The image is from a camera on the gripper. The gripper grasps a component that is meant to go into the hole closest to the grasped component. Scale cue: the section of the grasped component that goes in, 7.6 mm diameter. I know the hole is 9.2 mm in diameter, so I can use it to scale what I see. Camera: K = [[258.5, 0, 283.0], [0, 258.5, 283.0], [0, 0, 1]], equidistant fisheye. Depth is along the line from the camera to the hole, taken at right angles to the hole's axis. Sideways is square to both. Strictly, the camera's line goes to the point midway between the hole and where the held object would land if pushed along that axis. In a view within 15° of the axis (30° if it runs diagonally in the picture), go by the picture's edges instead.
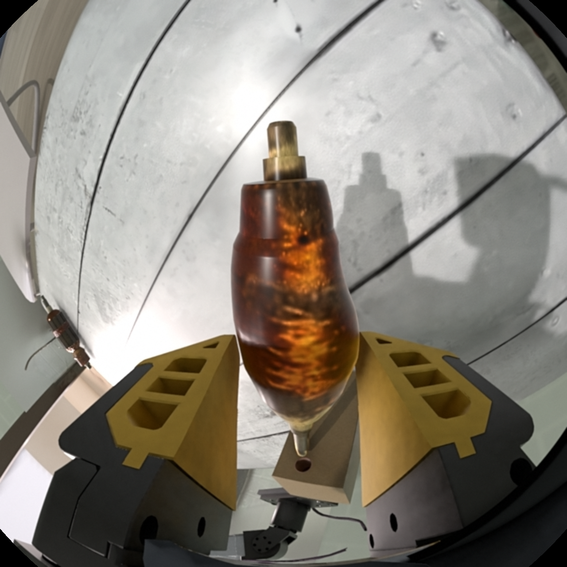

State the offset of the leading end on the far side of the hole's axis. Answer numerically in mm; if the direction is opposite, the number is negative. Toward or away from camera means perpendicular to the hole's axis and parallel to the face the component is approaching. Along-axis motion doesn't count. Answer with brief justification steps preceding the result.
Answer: Leading end at [302, 452], hole at [303, 464]
Gap along the axis ≈ 1.3 mm
Pushed straight in, it lands at [303, 453]
Its miss has a component of 9.7 px further from the camera
Scale that way ≈ 1.49 px/mm
Offset = 9.7 / 1.49 = 6.5 mm
Final answer: 6.5

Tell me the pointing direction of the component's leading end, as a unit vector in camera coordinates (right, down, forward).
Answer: [0.09, 0.90, 0.43]

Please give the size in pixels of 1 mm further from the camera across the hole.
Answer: 1.5

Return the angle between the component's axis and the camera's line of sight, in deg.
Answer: 27°

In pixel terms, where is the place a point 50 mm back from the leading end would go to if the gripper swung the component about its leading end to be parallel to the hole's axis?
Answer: [274, 404]

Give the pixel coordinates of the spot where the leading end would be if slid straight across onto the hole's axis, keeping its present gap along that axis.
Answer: [302, 464]
